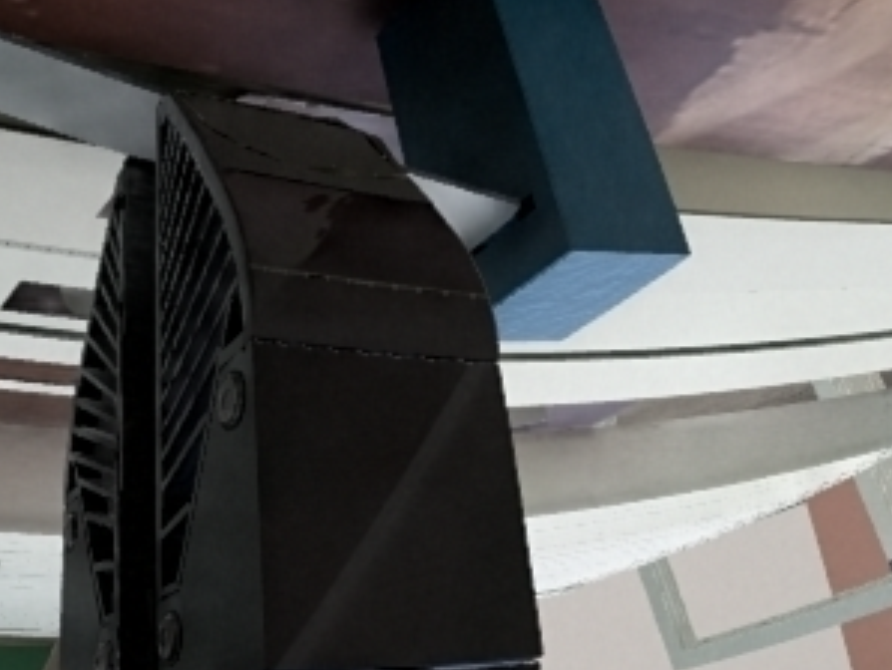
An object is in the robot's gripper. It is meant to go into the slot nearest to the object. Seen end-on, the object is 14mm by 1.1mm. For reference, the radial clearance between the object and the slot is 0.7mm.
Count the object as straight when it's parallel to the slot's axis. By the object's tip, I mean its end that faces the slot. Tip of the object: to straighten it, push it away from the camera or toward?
Away

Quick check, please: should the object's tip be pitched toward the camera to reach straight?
No

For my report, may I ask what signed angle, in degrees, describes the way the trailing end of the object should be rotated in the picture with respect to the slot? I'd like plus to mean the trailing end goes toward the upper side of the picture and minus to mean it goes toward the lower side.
-10°

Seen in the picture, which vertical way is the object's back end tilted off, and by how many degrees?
Up, 10°

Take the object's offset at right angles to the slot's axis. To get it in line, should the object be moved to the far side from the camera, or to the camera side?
To the far side from the camera, 1.7 mm.

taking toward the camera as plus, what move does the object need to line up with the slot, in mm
-1.7 mm
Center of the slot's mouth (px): (501, 226)
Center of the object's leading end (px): (495, 228)
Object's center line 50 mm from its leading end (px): (160, 128)
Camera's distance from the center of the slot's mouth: 16.0 cm
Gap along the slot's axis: 2.4 mm
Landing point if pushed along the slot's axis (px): (508, 229)
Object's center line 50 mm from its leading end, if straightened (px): (163, 194)
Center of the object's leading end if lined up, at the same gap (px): (488, 225)
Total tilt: 13°
